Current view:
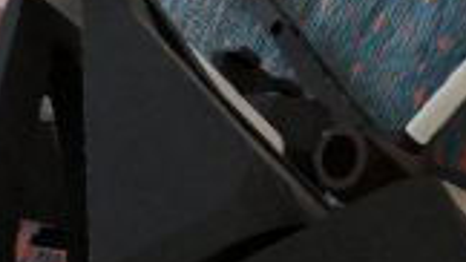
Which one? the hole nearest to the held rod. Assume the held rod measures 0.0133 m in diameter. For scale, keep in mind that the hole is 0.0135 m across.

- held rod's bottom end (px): (261, 149)
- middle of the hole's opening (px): (339, 156)
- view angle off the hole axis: 39 degrees
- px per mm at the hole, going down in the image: 3.4
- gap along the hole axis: 26.1 mm
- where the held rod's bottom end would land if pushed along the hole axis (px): (317, 172)
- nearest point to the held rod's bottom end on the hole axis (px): (284, 132)

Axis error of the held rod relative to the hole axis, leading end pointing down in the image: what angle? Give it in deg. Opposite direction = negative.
10

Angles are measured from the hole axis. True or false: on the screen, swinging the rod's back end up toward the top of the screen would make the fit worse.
True

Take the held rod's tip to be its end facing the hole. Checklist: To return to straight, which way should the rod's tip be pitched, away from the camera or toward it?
The tip should be pitched 17° toward the camera.

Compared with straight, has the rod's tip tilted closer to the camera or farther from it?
Farther from the camera.

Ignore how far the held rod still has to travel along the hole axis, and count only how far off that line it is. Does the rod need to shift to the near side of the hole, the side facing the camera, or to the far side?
near

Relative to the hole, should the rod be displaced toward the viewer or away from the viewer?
Toward the viewer

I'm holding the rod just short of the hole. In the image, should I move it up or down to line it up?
up

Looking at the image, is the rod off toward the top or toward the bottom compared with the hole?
It's off toward the bottom of the image.
